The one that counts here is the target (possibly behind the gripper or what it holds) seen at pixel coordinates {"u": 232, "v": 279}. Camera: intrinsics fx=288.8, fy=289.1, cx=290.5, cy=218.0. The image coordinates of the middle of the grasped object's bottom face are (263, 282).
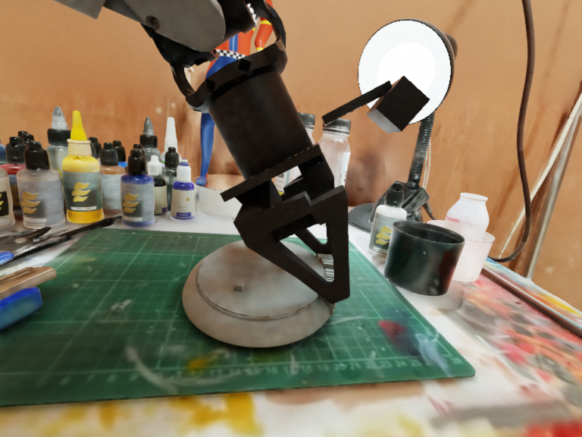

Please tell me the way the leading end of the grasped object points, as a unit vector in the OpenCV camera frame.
[-0.12, 0.95, 0.27]
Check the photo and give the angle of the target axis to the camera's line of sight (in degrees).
61°
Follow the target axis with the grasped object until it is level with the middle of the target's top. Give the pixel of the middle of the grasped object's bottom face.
(263, 286)
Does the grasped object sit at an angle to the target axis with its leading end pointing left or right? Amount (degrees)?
0°
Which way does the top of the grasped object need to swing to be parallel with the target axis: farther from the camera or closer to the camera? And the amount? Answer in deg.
closer, 1°
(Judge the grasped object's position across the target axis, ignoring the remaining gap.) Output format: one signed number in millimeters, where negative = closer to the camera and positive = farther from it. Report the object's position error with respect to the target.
-9
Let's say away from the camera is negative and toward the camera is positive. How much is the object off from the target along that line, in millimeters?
+9 mm
